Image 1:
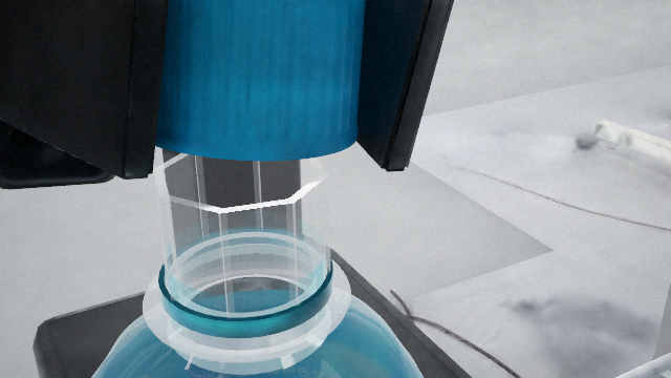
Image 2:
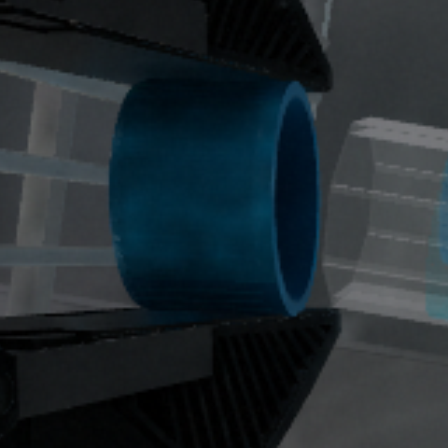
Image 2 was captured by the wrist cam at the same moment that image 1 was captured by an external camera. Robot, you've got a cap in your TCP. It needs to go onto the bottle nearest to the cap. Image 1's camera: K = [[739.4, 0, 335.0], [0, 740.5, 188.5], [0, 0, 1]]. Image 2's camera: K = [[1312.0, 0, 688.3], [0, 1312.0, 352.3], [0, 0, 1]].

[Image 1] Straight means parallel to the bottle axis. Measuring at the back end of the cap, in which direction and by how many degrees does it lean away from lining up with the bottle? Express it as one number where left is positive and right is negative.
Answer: -6°

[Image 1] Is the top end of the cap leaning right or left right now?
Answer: Right

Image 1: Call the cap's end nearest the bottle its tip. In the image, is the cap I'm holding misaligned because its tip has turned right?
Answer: No

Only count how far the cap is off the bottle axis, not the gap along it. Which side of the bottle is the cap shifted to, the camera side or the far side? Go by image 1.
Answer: The camera side, 3.0 mm.

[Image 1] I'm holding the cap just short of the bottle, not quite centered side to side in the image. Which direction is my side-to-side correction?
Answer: Leftward.

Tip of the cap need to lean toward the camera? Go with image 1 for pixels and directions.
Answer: No
